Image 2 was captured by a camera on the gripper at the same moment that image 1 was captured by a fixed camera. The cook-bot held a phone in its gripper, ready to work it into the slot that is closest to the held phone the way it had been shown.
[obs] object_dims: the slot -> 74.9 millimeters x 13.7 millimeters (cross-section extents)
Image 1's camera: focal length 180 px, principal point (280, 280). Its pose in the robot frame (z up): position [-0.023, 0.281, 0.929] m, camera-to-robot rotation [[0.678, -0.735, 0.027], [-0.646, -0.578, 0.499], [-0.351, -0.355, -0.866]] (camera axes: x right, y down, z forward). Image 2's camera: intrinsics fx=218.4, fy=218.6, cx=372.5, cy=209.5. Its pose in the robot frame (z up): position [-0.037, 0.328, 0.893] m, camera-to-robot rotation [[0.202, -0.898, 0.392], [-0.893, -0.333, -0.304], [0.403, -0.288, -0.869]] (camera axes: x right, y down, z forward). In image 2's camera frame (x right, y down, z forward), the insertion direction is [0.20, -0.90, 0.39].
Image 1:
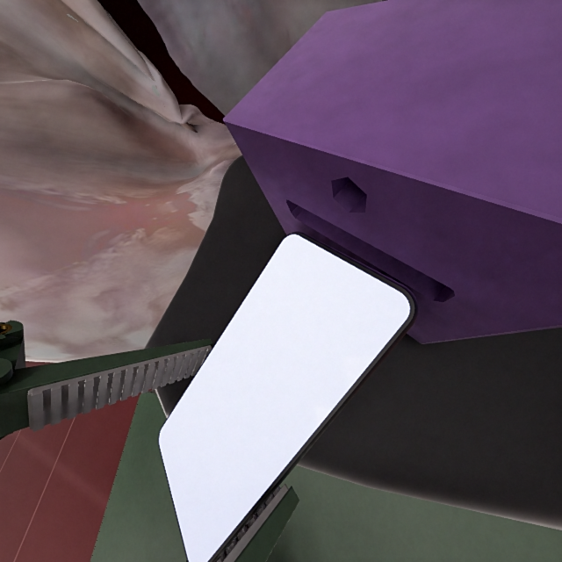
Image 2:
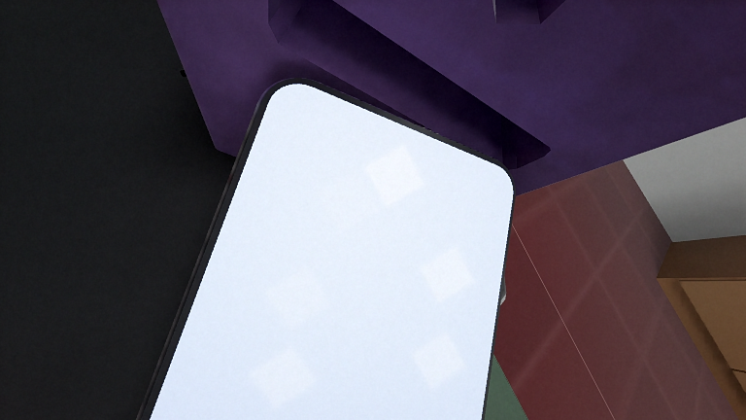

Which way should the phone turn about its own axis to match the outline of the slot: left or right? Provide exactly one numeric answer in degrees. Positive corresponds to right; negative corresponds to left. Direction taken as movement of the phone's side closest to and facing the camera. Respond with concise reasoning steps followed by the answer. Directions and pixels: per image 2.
Across its leading end, its midline runs from (296, 79) to (498, 165)
Matched to the slot, that would run from (296, 71) to (491, 167)
So it's rolled about 5° left
Answer: 5
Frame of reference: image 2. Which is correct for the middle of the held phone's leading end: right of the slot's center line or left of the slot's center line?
Left
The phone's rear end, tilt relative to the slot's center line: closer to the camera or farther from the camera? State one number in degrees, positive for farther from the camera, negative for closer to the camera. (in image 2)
13
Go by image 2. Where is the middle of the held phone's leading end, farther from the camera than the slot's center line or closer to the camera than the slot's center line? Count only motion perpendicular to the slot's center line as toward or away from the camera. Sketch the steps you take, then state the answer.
Image 2: leading end at (410, 128), slot at (427, 100)
Image 1: leading end at (345, 255), slot at (349, 242)
Let g be the gap along the axis, d the offset away from image 2's camera, and s the offset to the right in image 2
s ≈ -3.2 mm
In image 2 it looks 6.7 mm out along the axis: 0.63 g + 0.78 d + 0.03 s = 6.7
In image 1 it looks 5.2 mm out along the axis: 0.92 g + 0.26 d - 0.31 s = 5.2
Solving: g = 2.7 mm, d = 6.5 mm
Answer: Farther
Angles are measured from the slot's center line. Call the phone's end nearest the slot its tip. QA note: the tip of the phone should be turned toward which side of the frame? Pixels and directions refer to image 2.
Left
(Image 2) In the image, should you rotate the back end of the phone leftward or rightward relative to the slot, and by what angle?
Rightward, 4°
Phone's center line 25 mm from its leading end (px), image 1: (313, 300)
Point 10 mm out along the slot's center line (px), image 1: (333, 260)
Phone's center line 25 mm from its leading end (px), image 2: (388, 217)
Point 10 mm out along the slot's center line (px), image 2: (423, 132)
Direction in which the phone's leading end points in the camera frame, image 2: [0.24, -0.95, 0.17]
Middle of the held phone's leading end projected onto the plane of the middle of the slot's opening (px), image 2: (411, 120)
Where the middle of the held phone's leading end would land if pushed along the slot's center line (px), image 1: (349, 251)
